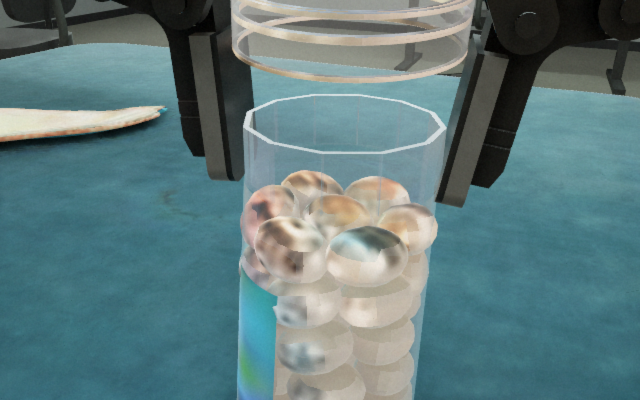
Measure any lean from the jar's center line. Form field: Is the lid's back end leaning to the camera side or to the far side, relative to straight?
The back end leans 5° to the camera side.

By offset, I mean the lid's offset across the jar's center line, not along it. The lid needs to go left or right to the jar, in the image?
Left

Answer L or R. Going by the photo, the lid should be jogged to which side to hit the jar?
L

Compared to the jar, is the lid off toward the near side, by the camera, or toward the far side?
Toward the far side, 5 mm.
